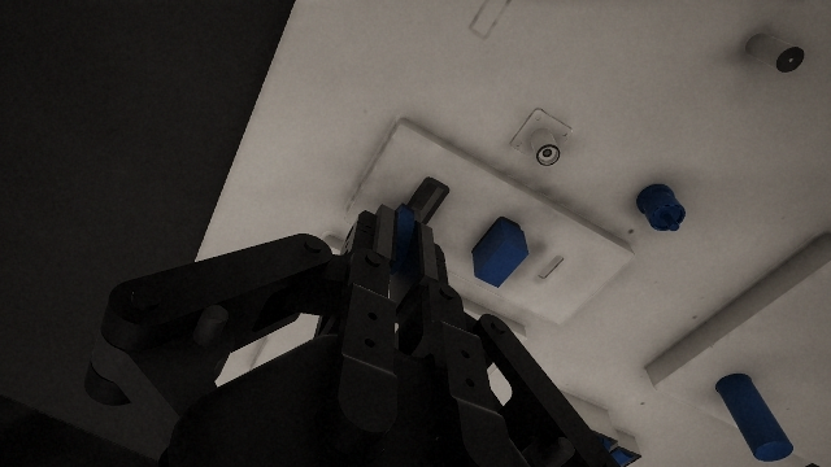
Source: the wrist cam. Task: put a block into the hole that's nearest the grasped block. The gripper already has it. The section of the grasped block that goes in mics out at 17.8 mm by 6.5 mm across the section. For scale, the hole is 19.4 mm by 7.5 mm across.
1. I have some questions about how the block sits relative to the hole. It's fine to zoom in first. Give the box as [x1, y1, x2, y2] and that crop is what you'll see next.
[320, 100, 490, 270]
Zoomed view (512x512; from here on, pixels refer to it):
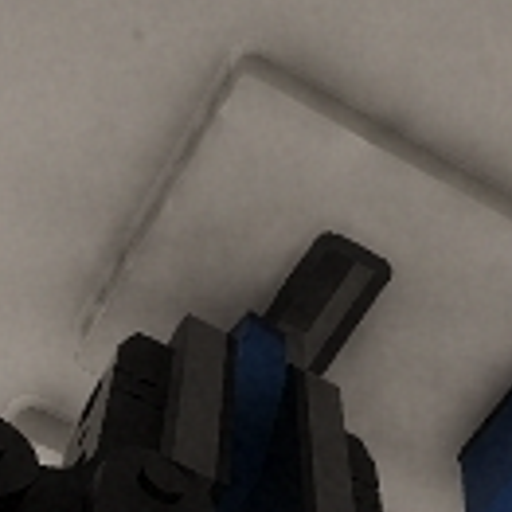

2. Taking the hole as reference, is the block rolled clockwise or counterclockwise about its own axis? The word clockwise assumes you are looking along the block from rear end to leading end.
Clockwise

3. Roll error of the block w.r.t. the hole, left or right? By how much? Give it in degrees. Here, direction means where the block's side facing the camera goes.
Right, 8°

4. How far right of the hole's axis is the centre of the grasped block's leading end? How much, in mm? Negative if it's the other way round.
-11.0

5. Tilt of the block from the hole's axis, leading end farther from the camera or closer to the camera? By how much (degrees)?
Closer, 1°

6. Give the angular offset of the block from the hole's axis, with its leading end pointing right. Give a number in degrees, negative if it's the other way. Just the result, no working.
-1

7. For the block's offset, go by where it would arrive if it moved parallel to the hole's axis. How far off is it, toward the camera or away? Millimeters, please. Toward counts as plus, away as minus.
-7.1 mm

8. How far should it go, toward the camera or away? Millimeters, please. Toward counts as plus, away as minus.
+7.1 mm

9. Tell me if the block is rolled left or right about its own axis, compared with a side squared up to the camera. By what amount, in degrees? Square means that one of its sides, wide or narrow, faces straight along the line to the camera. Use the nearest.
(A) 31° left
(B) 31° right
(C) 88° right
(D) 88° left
B
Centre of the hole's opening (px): [316, 312]
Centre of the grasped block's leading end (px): [229, 364]
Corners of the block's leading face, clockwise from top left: [249, 309], [287, 334], [209, 417], [172, 393]
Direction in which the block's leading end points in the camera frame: [0.03, -0.58, 0.81]
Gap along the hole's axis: 4.3 mm
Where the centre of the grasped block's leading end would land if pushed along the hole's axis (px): [231, 347]
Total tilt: 1°
